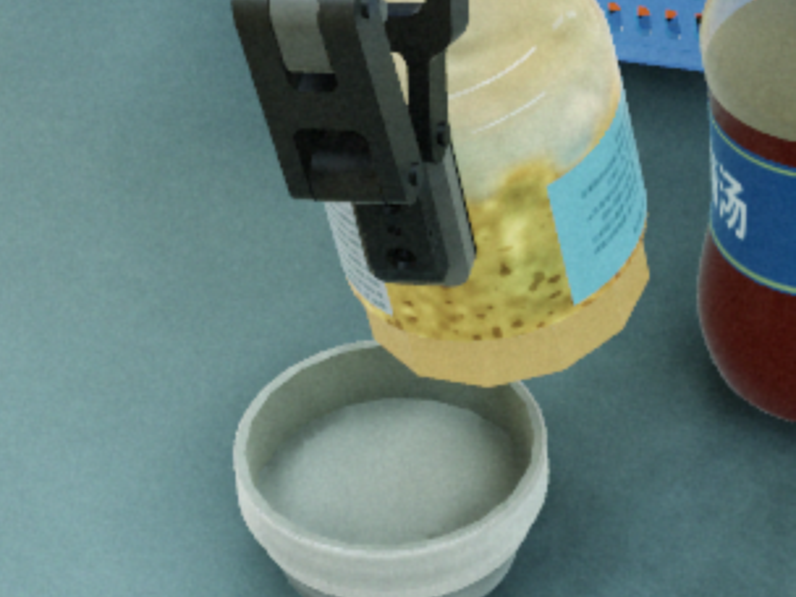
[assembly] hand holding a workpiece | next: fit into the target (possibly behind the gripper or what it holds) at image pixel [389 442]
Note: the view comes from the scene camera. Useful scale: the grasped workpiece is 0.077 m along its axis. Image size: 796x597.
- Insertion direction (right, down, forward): [0.13, 0.71, 0.69]
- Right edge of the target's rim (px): (535, 432)
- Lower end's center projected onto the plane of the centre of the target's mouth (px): (512, 388)
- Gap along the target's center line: 32.2 mm
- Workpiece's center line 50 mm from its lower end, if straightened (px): (496, 107)
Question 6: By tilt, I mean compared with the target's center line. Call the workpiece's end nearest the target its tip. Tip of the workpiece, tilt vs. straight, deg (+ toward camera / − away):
-1.9°
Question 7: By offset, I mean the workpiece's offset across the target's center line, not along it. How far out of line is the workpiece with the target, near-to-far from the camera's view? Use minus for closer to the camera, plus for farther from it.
+14.6 mm
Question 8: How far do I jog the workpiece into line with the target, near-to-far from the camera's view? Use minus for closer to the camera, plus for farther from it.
-14.6 mm
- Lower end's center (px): (506, 282)
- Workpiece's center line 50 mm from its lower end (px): (464, 116)
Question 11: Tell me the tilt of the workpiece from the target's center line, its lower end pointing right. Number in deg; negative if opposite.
7.7
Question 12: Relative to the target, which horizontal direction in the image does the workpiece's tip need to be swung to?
Left
